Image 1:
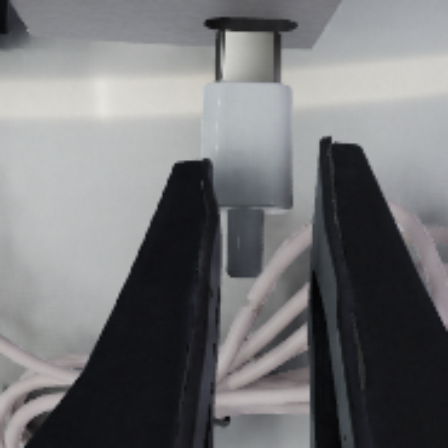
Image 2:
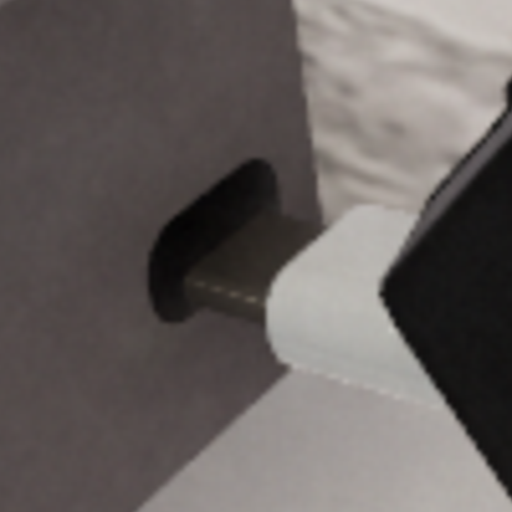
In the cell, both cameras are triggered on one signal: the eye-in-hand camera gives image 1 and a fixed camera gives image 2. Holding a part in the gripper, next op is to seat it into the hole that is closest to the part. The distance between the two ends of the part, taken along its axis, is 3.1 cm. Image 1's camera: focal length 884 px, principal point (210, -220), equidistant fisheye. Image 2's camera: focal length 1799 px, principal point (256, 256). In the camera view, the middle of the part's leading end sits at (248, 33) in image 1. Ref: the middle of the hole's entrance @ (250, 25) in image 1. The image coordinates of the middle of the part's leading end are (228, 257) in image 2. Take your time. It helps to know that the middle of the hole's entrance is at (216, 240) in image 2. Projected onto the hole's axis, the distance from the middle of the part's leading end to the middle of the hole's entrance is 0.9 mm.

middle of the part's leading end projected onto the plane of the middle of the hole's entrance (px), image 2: (216, 252)
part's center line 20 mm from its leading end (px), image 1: (246, 190)
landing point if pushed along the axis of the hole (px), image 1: (248, 26)
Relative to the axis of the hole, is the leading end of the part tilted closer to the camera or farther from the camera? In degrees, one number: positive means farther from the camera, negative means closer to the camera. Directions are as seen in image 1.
6
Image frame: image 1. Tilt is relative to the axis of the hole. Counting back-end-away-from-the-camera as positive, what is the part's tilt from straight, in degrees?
-6 degrees
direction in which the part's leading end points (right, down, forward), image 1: [0.03, -0.81, 0.59]
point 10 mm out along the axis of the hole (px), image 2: (356, 290)
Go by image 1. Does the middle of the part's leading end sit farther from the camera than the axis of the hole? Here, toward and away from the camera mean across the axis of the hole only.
yes
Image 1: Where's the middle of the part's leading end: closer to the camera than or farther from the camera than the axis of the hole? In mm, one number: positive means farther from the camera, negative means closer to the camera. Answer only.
0.7
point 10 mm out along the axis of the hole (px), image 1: (249, 103)
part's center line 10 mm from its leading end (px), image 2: (367, 293)
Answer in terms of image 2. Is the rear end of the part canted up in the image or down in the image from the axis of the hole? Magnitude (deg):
4 degrees up
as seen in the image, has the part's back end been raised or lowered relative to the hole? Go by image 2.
it's been raised.
